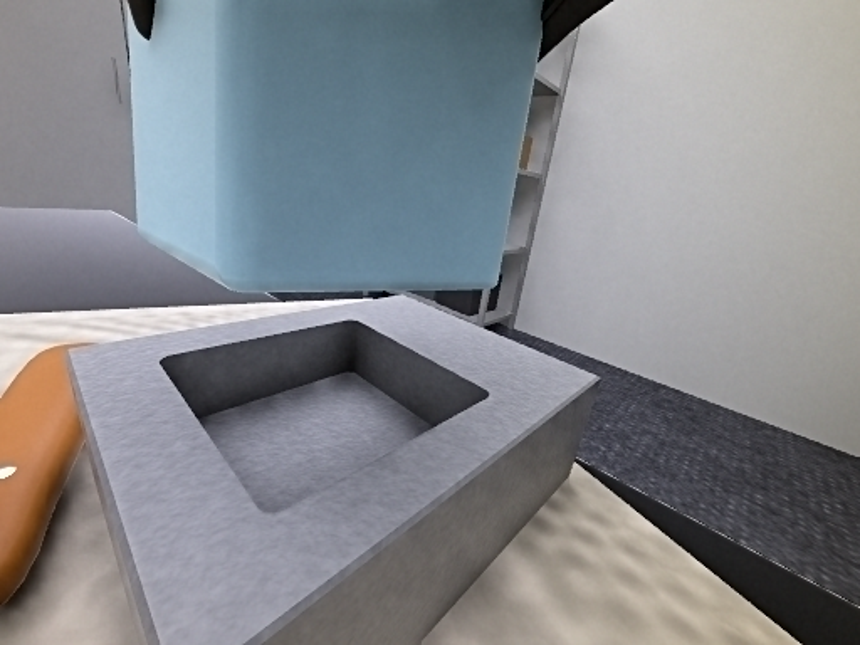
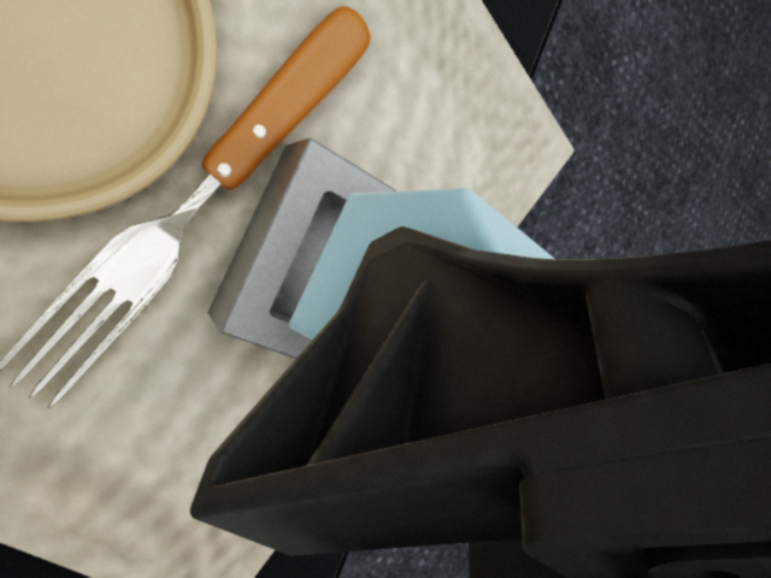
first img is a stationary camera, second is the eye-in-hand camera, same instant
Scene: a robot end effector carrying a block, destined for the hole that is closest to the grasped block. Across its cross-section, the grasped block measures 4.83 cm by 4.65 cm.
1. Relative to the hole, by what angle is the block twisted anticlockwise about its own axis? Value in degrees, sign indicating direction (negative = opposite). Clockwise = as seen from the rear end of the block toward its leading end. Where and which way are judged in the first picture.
-2
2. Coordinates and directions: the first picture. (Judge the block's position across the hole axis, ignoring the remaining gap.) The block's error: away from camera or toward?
Toward the camera.
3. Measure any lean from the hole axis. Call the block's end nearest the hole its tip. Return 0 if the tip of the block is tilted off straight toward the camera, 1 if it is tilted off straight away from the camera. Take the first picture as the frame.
0
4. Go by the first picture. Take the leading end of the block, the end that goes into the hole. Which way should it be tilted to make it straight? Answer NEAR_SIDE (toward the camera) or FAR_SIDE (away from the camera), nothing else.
FAR_SIDE
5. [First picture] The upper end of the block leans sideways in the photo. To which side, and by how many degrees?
Right, 2°
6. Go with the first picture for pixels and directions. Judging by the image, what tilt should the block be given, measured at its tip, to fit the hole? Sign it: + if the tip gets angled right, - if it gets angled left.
2°
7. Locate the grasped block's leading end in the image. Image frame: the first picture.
[320, 265]
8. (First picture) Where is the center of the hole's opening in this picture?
[328, 376]
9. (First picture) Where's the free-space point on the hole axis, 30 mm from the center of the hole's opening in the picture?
[333, 233]
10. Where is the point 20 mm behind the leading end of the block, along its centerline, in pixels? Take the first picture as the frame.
[327, 148]
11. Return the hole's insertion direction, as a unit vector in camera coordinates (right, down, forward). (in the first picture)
[-0.12, 0.93, 0.35]
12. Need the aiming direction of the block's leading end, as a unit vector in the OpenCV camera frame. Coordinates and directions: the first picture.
[-0.14, 0.96, 0.23]
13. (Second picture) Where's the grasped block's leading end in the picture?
[371, 286]
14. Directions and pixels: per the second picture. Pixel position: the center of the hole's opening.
[352, 277]
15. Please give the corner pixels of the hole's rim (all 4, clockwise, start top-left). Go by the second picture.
[326, 188], [426, 244], [375, 356], [267, 314]
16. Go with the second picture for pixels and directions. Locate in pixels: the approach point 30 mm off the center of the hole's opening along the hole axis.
[387, 290]
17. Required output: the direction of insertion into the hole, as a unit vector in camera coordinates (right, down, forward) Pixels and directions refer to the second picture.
[-0.45, -0.17, 0.87]
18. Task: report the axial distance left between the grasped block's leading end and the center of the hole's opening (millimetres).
24
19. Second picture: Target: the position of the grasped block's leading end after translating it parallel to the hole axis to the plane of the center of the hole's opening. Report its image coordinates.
[344, 276]
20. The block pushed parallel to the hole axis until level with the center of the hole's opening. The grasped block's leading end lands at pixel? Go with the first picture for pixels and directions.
[317, 382]
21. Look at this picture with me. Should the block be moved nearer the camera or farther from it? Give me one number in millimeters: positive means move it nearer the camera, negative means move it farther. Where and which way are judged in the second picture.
-3 mm
